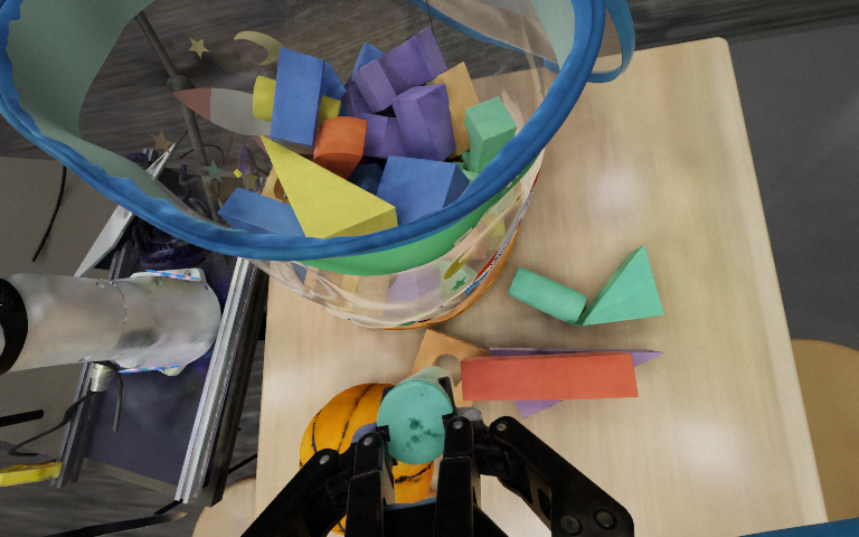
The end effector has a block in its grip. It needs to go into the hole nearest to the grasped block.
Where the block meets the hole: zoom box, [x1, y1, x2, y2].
[340, 320, 500, 480]
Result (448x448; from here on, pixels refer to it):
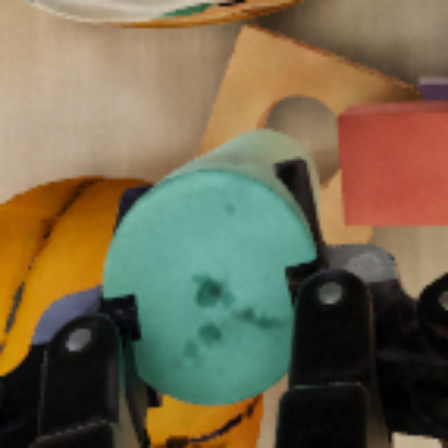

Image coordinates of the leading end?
[264, 186]

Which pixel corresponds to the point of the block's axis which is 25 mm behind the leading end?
[258, 195]

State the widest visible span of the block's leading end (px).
117

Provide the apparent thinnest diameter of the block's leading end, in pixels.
109

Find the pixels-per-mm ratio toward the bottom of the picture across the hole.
2.6

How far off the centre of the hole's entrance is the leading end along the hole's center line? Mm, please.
Unclear from nearly end-on: about 37 to 76 mm. A look from the side would help.

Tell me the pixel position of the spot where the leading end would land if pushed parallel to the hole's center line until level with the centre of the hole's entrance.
[293, 158]

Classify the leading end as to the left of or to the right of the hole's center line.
Left

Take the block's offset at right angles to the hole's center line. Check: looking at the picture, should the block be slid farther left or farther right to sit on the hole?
Farther right

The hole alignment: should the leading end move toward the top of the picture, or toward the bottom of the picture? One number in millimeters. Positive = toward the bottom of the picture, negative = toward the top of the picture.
-5

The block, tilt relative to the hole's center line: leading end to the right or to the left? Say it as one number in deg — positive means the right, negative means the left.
-7

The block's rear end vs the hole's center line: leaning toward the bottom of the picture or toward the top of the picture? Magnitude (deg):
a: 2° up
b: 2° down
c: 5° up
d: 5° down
c
